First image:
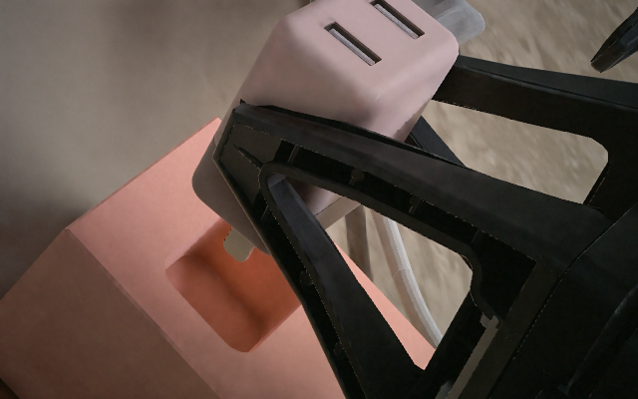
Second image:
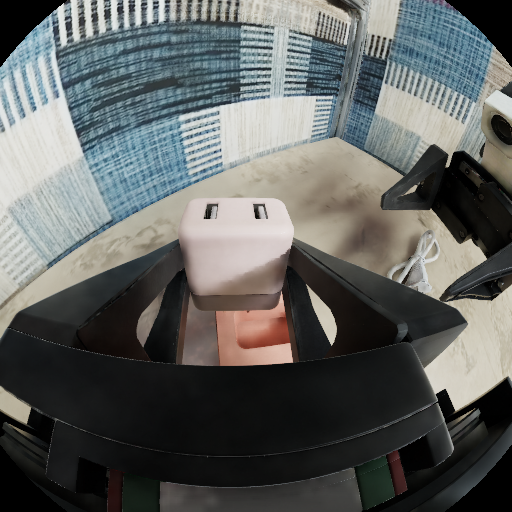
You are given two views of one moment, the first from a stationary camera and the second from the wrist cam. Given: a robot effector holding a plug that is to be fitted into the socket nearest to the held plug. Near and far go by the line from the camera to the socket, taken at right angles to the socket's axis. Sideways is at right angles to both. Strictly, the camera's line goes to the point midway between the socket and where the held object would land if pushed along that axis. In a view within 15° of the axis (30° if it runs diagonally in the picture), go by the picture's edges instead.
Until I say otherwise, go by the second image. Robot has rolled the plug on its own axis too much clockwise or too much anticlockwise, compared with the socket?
clockwise
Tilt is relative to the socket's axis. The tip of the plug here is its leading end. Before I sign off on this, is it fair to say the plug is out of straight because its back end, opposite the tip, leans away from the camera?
Yes
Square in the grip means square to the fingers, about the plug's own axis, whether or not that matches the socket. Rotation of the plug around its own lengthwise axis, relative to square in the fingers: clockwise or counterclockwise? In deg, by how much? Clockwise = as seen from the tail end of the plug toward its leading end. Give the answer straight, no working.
Counterclockwise, 1°
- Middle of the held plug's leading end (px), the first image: [248, 244]
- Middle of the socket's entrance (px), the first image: [247, 270]
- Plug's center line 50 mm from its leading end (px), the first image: [349, 74]
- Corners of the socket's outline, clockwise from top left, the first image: [155, 266], [252, 186], [333, 273], [243, 361]
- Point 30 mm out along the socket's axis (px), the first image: [319, 201]
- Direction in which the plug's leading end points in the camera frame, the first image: [-0.42, 0.69, 0.58]
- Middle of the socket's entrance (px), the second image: [268, 324]
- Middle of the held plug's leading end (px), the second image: [236, 309]
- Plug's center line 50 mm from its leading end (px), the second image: [235, 236]
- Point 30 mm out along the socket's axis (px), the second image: [273, 306]
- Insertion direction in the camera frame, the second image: [-0.05, 0.60, 0.80]
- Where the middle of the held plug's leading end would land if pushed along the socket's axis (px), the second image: [237, 323]
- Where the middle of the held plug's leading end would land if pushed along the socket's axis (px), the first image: [192, 299]
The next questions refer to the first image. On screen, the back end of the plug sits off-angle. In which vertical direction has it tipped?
Up
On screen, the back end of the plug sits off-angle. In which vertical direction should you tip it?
Down
